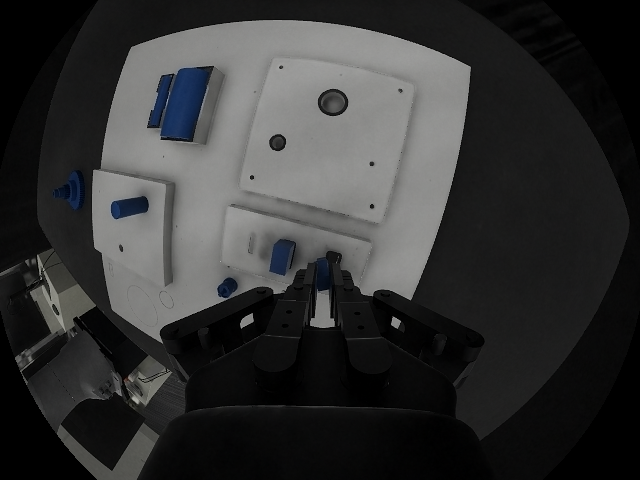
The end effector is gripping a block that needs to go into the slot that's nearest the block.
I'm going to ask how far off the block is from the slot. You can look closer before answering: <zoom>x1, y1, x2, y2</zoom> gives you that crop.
<zoom>280, 230, 380, 330</zoom>
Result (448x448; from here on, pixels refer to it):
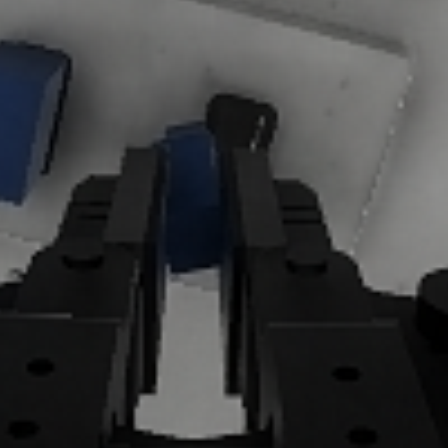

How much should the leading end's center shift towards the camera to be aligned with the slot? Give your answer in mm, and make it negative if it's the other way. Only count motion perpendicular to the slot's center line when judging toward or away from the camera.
2

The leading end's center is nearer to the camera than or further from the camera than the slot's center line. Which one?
Further

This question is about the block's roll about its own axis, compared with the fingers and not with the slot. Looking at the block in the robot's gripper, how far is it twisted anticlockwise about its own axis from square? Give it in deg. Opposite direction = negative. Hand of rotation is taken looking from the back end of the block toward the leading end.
14

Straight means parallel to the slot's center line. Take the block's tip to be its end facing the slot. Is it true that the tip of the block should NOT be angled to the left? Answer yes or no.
yes

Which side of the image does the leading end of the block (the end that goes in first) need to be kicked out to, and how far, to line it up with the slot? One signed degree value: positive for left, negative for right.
-4°

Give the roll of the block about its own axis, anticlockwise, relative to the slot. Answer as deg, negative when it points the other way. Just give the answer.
27

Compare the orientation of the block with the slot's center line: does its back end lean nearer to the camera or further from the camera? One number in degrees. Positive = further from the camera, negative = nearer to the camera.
-1

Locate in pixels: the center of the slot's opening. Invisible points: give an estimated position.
[229, 163]

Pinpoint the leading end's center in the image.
[196, 173]

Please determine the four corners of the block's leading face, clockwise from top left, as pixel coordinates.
[164, 128], [203, 119], [226, 216], [189, 224]

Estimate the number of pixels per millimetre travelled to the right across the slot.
5.9

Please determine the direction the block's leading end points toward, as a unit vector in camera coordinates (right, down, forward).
[0.02, -0.25, 0.97]

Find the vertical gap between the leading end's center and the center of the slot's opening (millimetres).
3 mm

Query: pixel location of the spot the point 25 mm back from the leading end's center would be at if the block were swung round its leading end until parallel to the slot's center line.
[180, 237]

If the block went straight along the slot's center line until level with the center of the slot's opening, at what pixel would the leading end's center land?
[197, 166]
